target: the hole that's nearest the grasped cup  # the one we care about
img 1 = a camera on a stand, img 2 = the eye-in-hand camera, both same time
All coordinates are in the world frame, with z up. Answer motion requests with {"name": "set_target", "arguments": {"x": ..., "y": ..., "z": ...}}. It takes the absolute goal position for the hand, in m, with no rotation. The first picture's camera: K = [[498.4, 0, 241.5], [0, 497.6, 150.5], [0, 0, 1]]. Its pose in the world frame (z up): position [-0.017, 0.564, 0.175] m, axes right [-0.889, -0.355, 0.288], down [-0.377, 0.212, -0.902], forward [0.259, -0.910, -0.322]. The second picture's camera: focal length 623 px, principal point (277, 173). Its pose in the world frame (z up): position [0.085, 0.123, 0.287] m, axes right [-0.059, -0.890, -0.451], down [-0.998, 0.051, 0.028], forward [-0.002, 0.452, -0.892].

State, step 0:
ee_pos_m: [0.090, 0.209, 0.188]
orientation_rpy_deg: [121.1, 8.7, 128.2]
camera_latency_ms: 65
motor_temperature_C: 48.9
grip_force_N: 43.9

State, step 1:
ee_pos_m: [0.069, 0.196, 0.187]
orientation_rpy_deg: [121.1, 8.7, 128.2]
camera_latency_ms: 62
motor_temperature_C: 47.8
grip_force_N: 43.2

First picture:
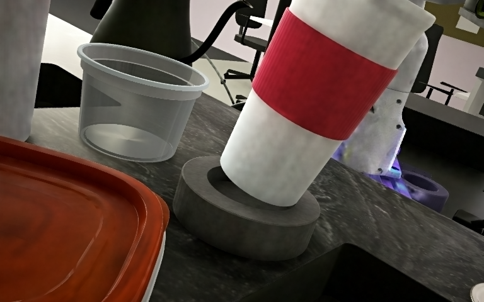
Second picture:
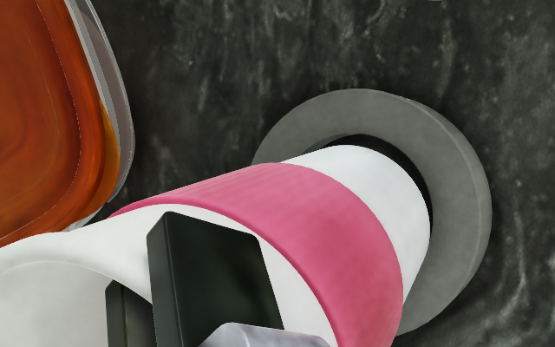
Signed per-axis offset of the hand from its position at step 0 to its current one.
[-0.021, -0.013, -0.001]
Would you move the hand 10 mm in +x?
{"name": "set_target", "arguments": {"x": 0.079, "y": 0.196, "z": 0.187}}
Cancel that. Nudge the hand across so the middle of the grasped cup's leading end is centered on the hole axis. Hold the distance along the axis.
{"name": "set_target", "arguments": {"x": 0.072, "y": 0.199, "z": 0.187}}
